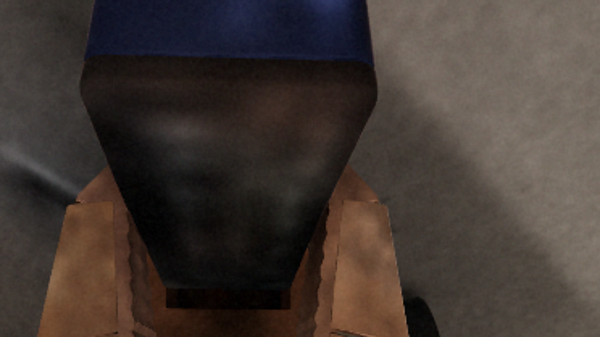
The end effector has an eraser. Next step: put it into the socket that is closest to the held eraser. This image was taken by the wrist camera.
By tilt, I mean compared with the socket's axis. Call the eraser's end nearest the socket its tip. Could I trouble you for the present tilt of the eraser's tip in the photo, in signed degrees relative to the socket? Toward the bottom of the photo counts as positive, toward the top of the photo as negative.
+6°
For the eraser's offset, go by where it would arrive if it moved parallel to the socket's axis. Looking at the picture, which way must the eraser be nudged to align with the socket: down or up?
Down
